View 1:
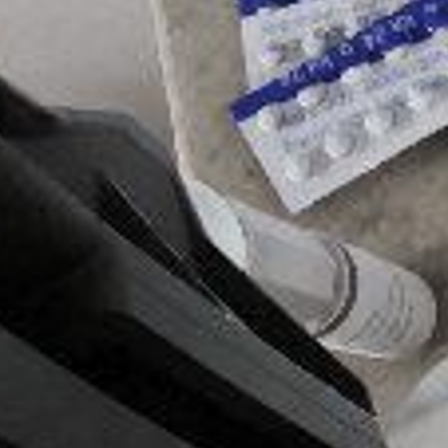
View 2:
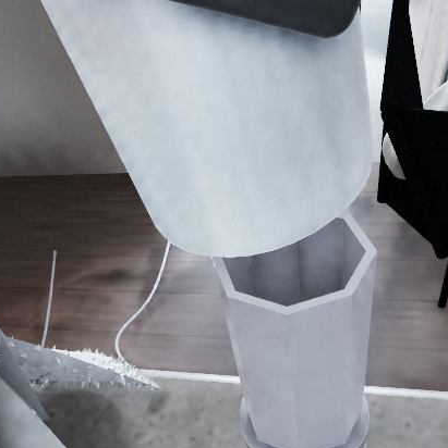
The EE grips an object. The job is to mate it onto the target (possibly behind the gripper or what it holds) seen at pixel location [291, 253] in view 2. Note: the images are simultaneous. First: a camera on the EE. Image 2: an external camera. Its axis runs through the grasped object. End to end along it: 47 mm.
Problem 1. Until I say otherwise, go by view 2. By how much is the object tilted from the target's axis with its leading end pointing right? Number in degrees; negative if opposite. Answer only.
+8.7
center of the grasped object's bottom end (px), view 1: (177, 254)
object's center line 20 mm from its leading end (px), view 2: (213, 33)
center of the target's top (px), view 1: (201, 249)
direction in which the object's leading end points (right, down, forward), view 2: [0.32, 0.61, 0.73]
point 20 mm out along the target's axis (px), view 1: (150, 230)
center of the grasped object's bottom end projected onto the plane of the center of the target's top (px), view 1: (207, 264)

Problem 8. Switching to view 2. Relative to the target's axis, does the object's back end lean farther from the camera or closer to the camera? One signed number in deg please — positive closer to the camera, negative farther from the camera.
-1.3
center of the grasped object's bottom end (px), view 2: (260, 188)
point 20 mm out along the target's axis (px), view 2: (282, 130)
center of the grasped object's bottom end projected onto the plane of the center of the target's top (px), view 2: (268, 256)

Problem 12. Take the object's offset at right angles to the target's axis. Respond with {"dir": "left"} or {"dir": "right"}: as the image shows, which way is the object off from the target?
{"dir": "left"}

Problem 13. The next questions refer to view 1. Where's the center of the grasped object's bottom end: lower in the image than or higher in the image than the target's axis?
lower

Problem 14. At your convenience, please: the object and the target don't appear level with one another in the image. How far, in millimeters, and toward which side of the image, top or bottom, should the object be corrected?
Toward the top, 2.5 mm
